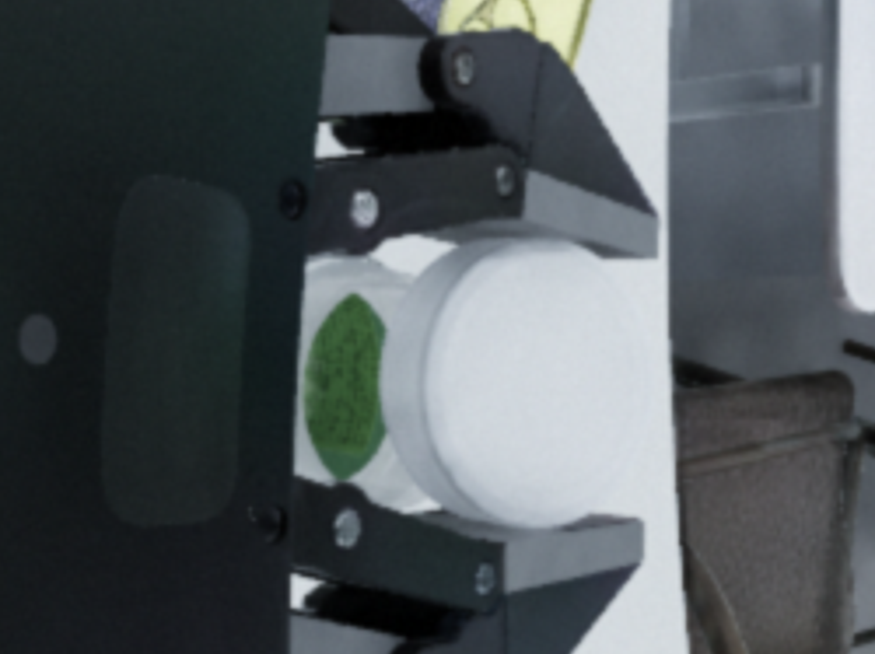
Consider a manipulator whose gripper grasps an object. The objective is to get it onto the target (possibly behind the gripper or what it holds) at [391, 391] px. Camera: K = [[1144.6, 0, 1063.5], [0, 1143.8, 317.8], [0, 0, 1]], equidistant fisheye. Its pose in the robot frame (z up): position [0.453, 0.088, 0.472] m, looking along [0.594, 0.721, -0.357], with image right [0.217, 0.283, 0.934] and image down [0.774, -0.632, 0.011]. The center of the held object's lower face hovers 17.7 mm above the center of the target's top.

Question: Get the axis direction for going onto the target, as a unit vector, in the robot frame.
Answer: [0.00, 0.00, -1.00]
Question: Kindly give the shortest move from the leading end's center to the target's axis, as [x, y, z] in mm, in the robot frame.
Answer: [-2.6, -6.6, 0.0]
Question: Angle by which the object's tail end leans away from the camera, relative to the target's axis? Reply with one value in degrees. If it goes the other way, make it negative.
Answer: -8.5
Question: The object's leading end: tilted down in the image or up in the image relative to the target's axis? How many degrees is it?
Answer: 0.0°
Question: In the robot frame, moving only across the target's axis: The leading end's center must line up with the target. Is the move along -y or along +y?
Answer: -y
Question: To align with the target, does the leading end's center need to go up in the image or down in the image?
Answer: down
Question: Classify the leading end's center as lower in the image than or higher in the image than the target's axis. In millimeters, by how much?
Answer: higher, 2.8 mm
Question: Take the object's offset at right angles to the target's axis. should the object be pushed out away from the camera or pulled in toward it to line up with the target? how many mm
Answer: pulled in toward the camera, 6.5 mm
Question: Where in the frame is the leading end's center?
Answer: (501, 380)
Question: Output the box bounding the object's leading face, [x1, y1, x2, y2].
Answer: [379, 238, 609, 522]
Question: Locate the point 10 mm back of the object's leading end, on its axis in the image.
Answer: (541, 383)
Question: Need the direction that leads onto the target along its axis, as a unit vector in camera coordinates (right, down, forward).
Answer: [-0.93, -0.01, 0.36]
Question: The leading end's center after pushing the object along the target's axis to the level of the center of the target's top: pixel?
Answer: (427, 375)
